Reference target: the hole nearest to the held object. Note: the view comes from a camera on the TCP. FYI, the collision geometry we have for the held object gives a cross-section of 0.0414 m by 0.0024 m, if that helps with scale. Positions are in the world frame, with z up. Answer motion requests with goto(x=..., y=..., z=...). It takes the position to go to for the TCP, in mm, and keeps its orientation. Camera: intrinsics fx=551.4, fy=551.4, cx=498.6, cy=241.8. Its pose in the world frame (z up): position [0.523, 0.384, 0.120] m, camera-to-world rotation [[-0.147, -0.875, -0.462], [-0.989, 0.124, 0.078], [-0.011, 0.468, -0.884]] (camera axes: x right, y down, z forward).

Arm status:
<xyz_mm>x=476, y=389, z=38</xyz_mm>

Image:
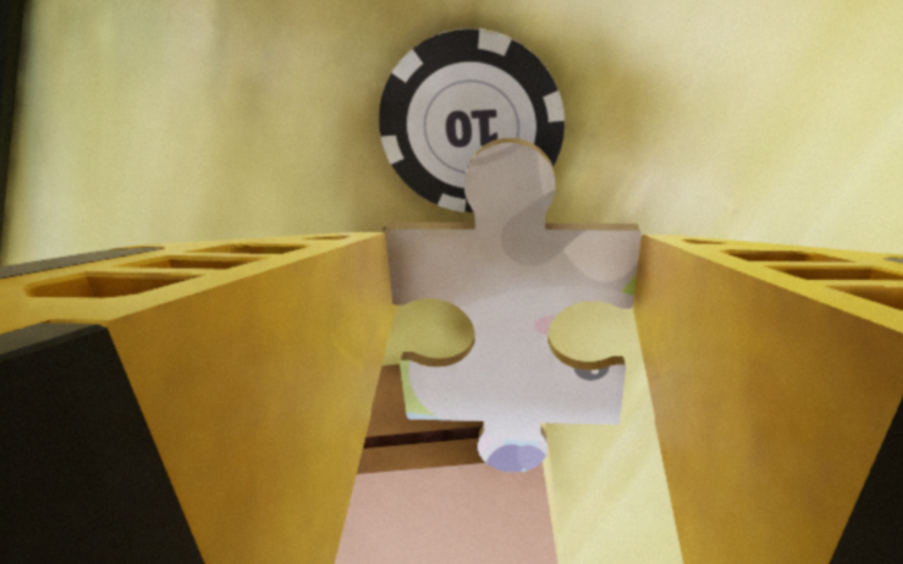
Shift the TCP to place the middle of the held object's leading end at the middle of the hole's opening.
goto(x=474, y=413, z=26)
